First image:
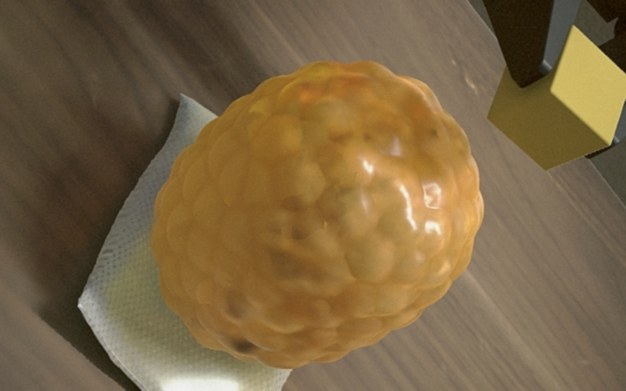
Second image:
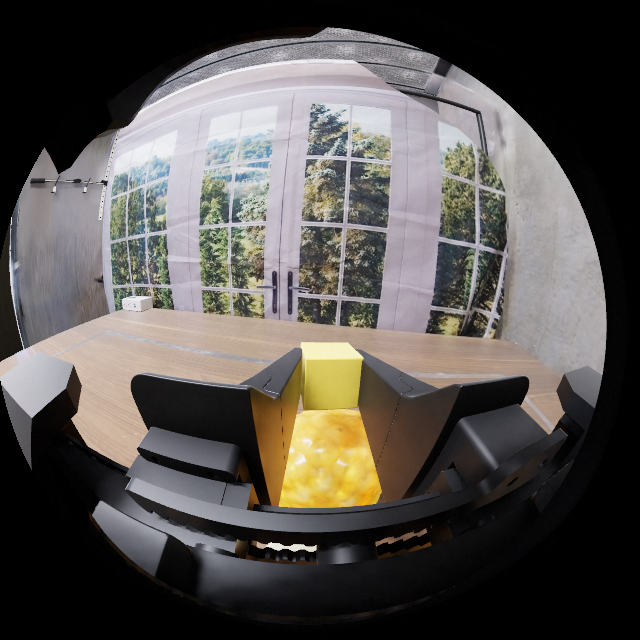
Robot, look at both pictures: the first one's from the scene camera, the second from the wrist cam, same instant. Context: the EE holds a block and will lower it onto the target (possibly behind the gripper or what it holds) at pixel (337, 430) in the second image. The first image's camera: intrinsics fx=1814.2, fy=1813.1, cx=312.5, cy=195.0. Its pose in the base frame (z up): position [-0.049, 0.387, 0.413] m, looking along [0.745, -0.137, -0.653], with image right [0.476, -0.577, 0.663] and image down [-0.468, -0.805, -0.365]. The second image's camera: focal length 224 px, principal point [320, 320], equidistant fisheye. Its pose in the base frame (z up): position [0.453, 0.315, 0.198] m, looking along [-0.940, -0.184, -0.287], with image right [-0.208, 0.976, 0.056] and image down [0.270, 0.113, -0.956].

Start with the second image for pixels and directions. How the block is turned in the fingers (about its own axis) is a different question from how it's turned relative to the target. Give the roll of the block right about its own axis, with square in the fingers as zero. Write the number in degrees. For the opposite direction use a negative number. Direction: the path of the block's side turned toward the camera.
+6
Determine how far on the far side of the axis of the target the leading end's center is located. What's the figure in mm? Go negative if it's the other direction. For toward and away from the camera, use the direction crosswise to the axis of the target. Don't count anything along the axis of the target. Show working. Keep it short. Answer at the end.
The second image: leading end at [326, 397], target at [337, 430]
The first image: leading end at [527, 112], target at [438, 135]
Let g be the gap along the axis, d the offset away from the second image's camera, and s the offset to the right in the second image
s ≈ -7.6 mm
In the second image it looks 15.8 mm out along the axis: 0.71 g + 0.7 d + 0.03 s = 15.8
In the first image it looks 24.5 mm out along the axis: 0.8 g - 0.57 d - 0.16 s = 24.5
Solving: g = 26.4 mm, d = -3.8 mm
Answer: -3.8
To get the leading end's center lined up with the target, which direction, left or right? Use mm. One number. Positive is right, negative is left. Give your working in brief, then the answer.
Leading end at [326, 397], target at [337, 430]
Gap along the axis ≈ 26.2 mm
Pushed straight on, it lands at [323, 433]
Its miss has a component of 13.7 px left
Scale that way ≈ 1.8 px/mm
Offset = 13.7 / 1.8 = 7.6 mm
Answer: +7.6
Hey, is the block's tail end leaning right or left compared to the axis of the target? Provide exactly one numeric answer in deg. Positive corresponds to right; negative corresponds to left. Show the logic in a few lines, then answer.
Leading end at [326, 397]
20 mm back along its center line: [329, 358]
If it were straight, that would be at [329, 361]
The difference has a component of 1.0 px left
At about 2.2 px/mm, that's 1.0 / 2.2 = 0.5 mm
Its tail end leans asin(0.5 / 20) = 1° that way, so its leading end points right
Answer: -1
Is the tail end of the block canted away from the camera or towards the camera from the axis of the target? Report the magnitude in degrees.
Away, 7°
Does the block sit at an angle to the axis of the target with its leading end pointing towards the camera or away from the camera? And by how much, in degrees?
Towards, 7°
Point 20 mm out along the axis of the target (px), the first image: [489, 107]
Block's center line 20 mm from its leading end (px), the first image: [579, 89]
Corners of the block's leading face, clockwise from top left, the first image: [509, 53], [567, 107], [545, 172], [485, 118]
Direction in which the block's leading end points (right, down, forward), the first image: [-0.62, 0.27, 0.74]
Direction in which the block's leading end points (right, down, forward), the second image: [-0.05, 0.99, 0.16]
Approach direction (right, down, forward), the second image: [-0.06, 0.96, 0.29]
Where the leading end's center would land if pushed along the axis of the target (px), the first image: [459, 148]
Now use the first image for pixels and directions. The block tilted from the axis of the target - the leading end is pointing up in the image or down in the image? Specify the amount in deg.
Up, 3°
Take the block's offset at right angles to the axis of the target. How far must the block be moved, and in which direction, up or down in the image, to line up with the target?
6.2 mm up
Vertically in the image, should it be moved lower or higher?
Higher
